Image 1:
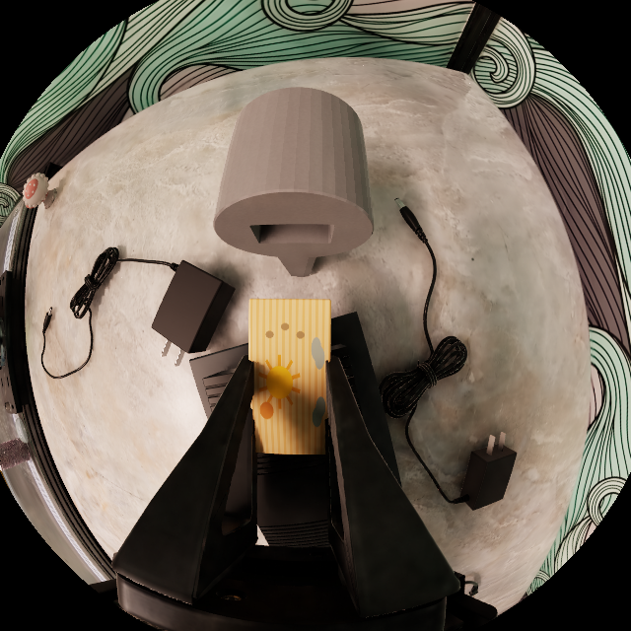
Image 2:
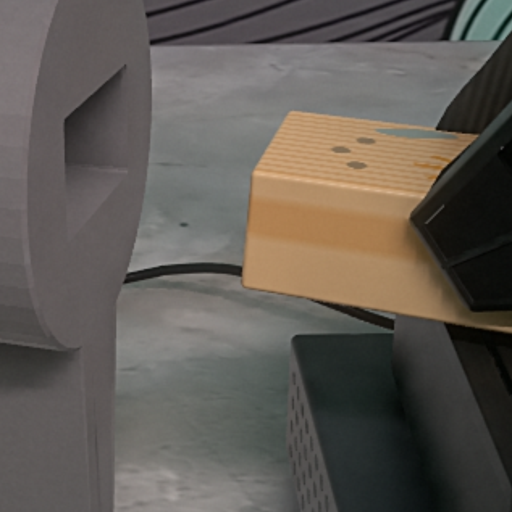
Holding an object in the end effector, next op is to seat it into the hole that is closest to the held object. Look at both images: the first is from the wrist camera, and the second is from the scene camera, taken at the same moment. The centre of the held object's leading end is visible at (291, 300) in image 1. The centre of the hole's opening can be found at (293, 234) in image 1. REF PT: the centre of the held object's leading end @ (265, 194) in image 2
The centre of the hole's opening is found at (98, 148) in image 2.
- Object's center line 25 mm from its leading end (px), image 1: (290, 366)
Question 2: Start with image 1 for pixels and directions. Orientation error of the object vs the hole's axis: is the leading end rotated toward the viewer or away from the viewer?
Toward
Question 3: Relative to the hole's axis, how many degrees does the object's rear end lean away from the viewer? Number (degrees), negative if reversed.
3
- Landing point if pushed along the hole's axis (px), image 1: (292, 238)
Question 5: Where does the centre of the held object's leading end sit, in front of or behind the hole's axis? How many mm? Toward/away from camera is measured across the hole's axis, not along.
Behind, 4.6 mm
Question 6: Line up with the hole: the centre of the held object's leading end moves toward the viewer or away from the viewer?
Toward
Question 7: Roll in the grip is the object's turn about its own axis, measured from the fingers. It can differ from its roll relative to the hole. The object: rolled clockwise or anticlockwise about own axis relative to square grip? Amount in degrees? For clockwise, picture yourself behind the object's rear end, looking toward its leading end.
0°
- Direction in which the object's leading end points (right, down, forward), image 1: [0.01, -1.00, 0.02]
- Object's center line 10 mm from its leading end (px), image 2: (337, 204)
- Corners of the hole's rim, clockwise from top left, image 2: (63, 119), (126, 63), (128, 173), (67, 244)
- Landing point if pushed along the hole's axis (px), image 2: (98, 179)
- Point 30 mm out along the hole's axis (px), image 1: (291, 314)
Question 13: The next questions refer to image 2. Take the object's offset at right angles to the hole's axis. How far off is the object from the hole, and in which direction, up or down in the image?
4.5 mm down
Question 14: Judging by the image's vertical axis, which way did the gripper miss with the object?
Down
